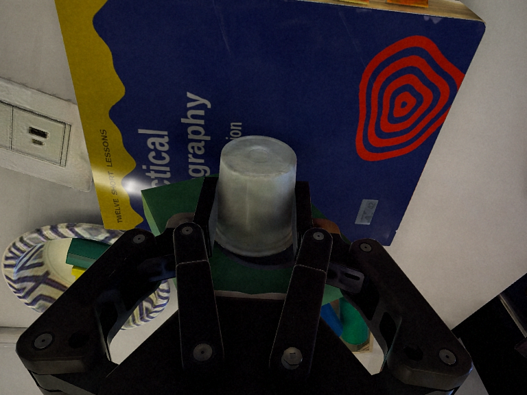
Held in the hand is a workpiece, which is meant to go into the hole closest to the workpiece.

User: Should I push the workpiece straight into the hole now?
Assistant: No. Tilt the workpiece's back end 3° away from the camera, pivoting on its leading end. Shift the workpiece 6.5 mm right and 4.0 mm towards the camera. Then push it straight in.
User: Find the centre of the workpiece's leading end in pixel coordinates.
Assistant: (254, 222)
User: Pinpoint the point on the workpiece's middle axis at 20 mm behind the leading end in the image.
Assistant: (256, 195)
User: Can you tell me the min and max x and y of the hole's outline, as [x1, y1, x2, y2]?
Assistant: [218, 202, 311, 265]
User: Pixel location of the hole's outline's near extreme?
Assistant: (262, 265)
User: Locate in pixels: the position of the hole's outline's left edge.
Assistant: (218, 226)
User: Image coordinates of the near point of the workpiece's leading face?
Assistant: (250, 257)
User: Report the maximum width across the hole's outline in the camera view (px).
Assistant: 93
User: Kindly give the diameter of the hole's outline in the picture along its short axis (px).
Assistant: 62
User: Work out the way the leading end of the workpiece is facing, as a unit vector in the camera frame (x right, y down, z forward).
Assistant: [-0.07, 0.76, 0.64]
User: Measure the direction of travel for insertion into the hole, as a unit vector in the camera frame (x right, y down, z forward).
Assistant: [-0.07, 0.80, 0.59]
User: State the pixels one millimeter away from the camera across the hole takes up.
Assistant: 1.2
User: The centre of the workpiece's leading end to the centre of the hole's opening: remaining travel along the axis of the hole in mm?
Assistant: 1.8 mm
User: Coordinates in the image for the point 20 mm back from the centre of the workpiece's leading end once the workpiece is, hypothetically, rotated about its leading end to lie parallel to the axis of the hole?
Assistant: (256, 193)
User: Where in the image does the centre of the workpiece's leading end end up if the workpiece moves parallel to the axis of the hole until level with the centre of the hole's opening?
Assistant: (253, 224)
